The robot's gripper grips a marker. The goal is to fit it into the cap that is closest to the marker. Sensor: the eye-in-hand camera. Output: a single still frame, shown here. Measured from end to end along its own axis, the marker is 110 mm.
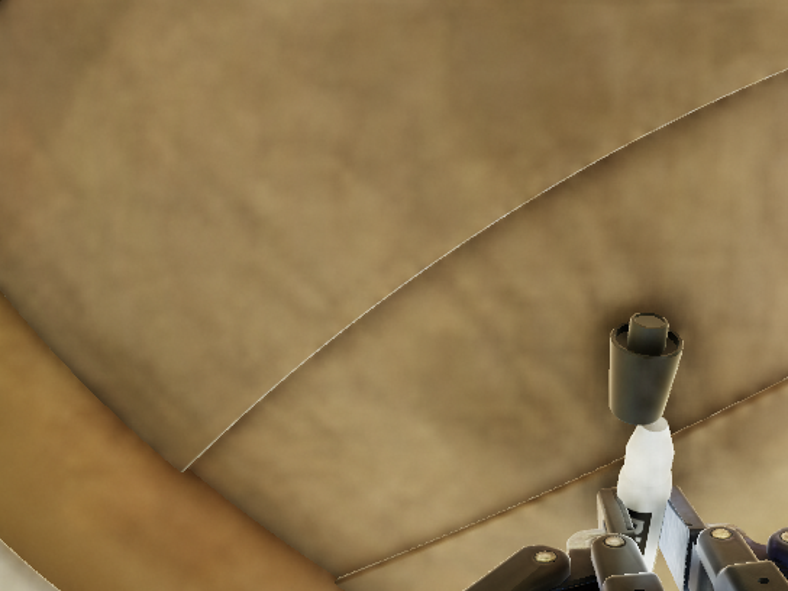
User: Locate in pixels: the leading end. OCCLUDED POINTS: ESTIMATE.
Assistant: (654, 423)
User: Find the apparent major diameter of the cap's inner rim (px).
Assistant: 52
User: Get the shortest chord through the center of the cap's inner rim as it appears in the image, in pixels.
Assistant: 31
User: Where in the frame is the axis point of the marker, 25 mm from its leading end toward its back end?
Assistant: (644, 485)
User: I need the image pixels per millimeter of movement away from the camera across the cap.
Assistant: 2.2
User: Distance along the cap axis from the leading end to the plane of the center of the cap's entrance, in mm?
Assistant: 4.2 mm
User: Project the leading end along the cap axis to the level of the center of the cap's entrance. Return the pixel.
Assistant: (656, 411)
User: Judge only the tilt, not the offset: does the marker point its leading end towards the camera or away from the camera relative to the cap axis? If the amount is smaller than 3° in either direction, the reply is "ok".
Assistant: ok
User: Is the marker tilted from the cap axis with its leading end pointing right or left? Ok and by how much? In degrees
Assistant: 3° left
